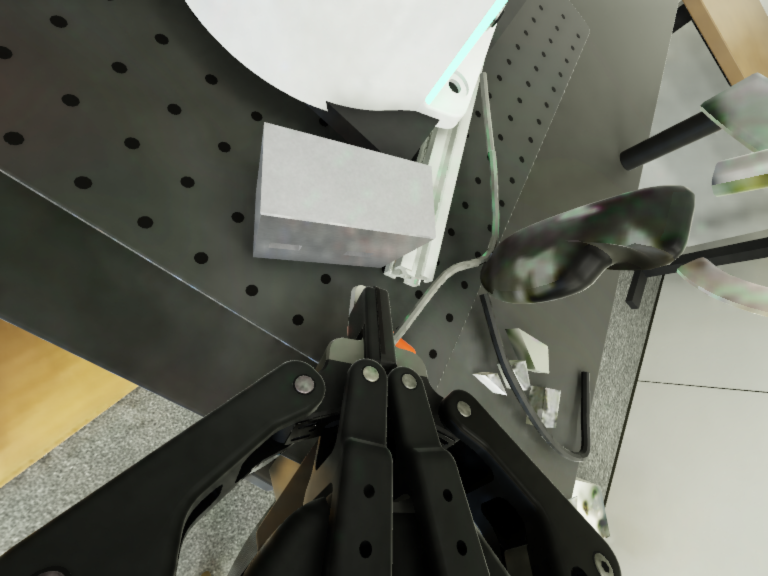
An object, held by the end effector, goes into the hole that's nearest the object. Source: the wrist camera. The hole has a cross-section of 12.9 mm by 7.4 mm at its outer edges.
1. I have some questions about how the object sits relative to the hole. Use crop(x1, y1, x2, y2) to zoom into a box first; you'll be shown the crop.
crop(310, 220, 410, 320)
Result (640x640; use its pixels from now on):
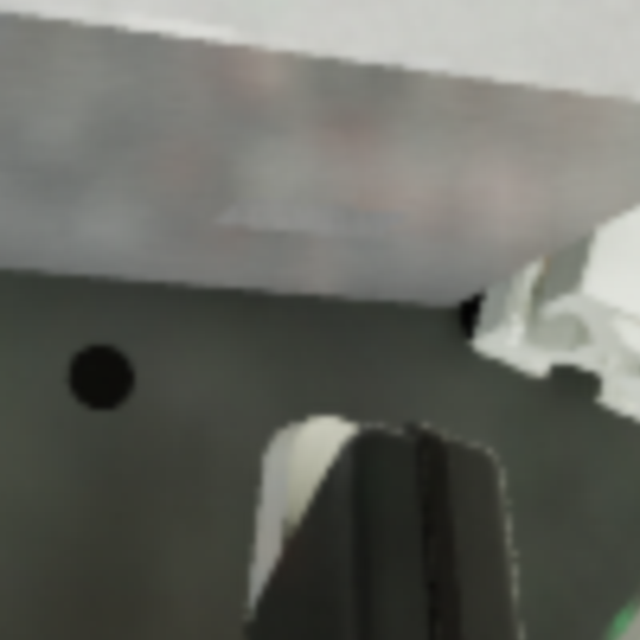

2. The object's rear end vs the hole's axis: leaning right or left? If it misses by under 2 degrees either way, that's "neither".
Left

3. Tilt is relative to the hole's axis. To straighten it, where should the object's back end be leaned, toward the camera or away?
It should be leaned away from the camera.

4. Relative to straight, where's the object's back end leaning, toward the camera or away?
It's leaning toward the camera.

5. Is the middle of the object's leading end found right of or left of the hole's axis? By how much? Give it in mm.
1.0 mm right

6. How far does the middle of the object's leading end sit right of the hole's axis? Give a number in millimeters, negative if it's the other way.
1.0

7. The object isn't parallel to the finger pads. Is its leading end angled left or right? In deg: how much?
Hard to tell from this view: probably between 12 degrees left and 23 degrees right. I'd look again from closer, or from another side.
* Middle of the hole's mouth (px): [311, 218]
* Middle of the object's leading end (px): [328, 423]
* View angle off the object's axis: 71 degrees
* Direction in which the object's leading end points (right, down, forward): [0.07, -0.94, 0.33]
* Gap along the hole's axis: 15.6 mm
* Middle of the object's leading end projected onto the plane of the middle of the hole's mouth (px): [325, 215]
